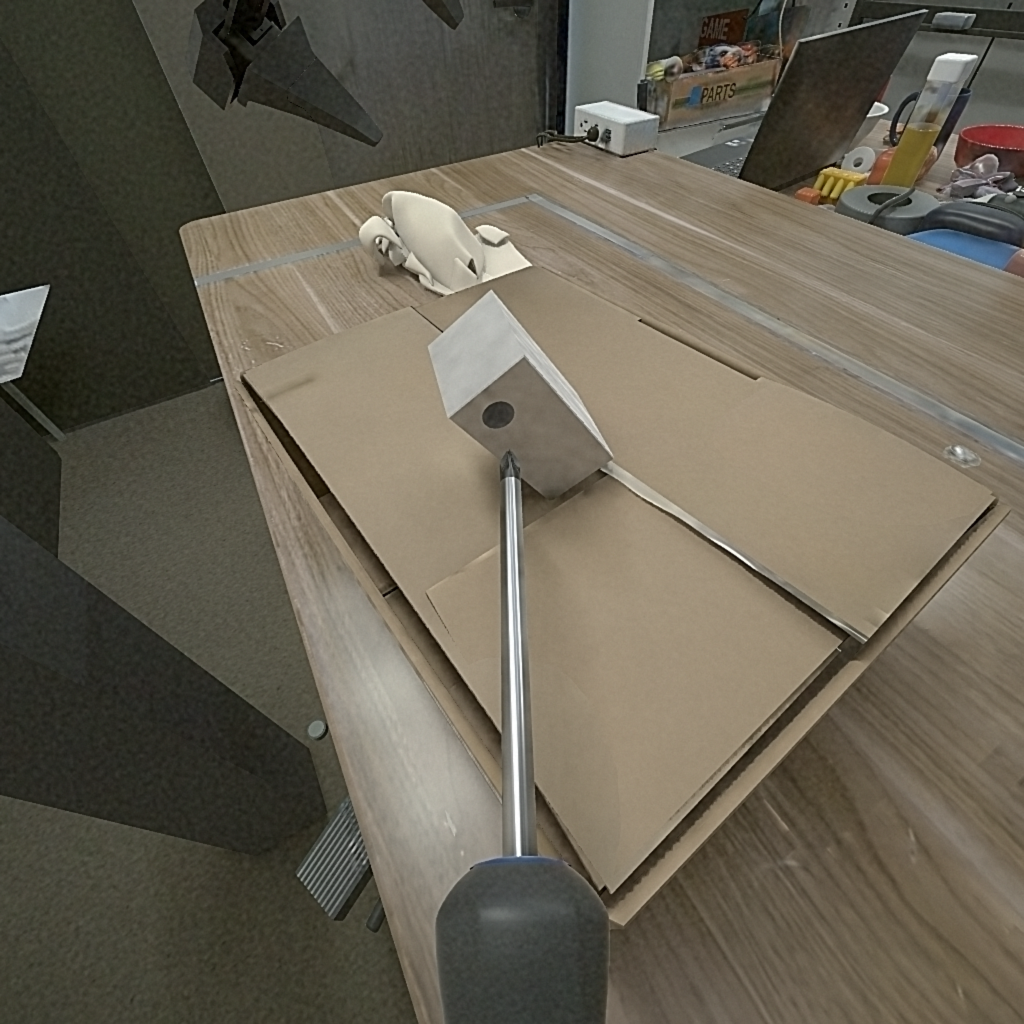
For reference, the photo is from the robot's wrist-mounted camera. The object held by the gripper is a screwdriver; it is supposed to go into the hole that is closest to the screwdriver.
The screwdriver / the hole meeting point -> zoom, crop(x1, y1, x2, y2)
crop(410, 380, 580, 550)
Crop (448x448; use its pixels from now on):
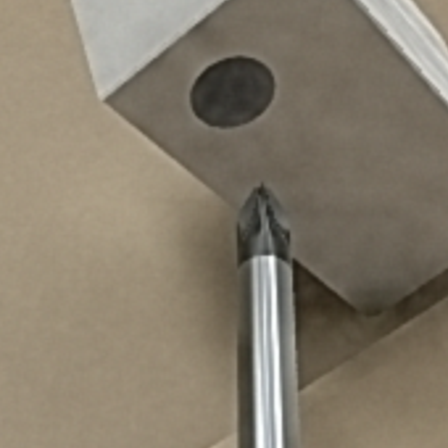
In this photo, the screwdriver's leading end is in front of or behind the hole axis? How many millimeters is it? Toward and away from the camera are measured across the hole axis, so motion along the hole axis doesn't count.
Behind, 3.7 mm
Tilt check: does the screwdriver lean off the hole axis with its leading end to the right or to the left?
Right
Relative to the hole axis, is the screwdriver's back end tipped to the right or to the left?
Left
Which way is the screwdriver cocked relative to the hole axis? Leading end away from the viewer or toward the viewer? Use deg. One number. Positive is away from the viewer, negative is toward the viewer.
4.4
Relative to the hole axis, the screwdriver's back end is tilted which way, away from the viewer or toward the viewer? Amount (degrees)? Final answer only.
Toward, 4.4°
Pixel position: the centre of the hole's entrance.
x=233, y=93
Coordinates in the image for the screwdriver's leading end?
x=262, y=188
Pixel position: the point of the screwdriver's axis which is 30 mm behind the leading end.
x=267, y=389
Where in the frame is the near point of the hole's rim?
x=220, y=59
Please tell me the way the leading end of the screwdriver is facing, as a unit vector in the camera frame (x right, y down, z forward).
[-0.02, -0.75, 0.66]
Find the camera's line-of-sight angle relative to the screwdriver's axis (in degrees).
41.6°
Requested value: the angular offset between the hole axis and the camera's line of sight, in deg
40.0°
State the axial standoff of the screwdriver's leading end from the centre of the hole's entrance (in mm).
13.1 mm
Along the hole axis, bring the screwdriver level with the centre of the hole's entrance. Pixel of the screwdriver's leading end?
x=235, y=117
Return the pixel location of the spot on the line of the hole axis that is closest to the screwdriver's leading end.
x=260, y=163
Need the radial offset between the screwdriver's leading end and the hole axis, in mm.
3.8 mm
